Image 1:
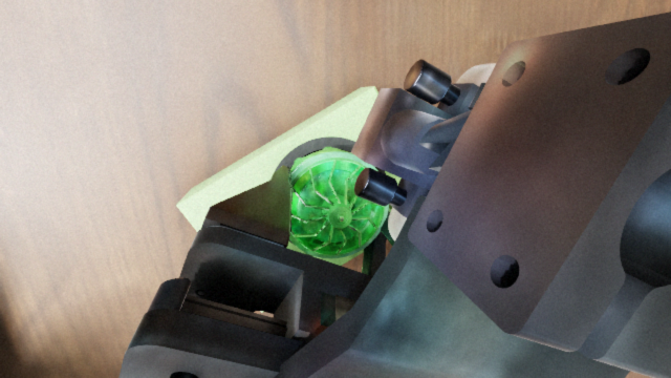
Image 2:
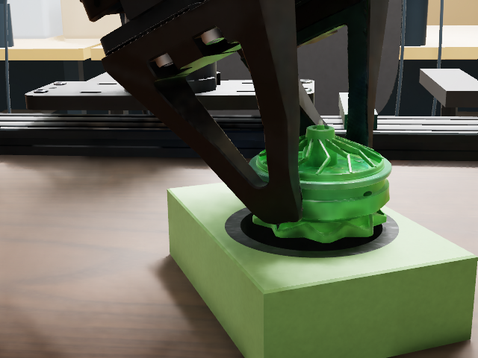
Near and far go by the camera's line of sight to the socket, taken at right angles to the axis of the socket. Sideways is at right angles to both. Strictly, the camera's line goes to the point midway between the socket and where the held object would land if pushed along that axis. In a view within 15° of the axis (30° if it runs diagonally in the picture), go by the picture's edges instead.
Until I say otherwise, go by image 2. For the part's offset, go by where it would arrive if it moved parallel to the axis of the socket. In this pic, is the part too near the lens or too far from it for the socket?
Too far

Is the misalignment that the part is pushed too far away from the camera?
Yes

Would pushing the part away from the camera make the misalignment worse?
Yes

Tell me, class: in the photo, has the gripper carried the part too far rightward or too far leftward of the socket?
It has carried it too far rightward.

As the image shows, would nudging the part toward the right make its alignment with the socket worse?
Yes
